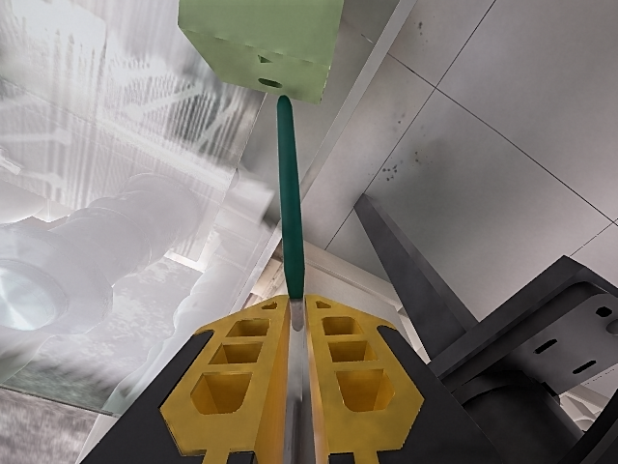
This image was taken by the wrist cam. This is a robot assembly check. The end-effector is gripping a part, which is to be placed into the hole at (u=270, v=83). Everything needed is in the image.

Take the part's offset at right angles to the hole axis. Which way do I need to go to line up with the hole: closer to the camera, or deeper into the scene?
Closer to the camera.
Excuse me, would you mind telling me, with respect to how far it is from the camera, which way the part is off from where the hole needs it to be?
Too far from the camera
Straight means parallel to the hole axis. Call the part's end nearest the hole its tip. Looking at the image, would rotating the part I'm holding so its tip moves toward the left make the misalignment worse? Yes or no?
Yes
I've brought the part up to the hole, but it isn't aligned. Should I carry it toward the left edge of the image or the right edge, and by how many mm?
The left edge, 4.7 mm
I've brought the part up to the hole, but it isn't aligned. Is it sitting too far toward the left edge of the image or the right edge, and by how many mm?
The right edge, 4.7 mm
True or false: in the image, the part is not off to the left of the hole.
True
